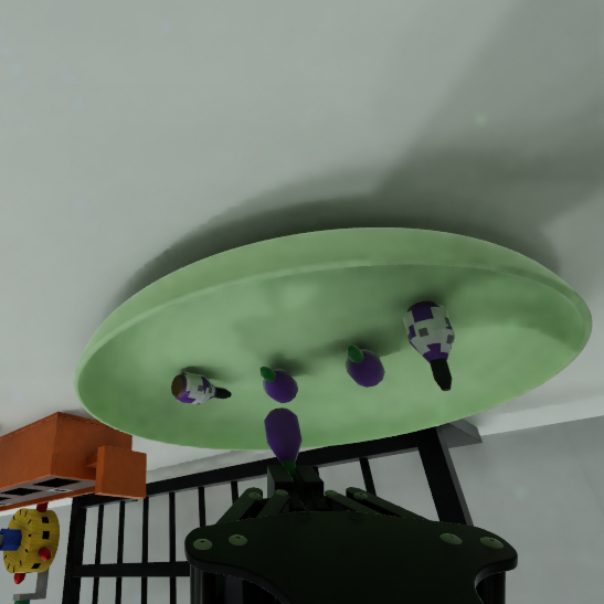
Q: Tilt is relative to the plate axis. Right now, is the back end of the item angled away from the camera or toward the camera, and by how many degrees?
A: Toward the camera, 9 degrees

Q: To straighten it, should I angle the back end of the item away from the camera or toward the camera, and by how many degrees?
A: Away from the camera, 9 degrees

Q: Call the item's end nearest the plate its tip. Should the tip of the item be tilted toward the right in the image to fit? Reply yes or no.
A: yes

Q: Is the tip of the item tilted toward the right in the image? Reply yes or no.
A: no

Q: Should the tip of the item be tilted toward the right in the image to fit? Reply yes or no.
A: yes

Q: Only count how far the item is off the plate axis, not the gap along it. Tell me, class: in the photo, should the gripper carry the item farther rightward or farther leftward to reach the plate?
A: It should carry it farther rightward.

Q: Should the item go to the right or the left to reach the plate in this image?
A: The right

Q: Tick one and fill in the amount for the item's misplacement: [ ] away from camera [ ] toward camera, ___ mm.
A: Away from camera, 12.5 mm

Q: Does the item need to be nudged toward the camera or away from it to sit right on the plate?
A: Toward it
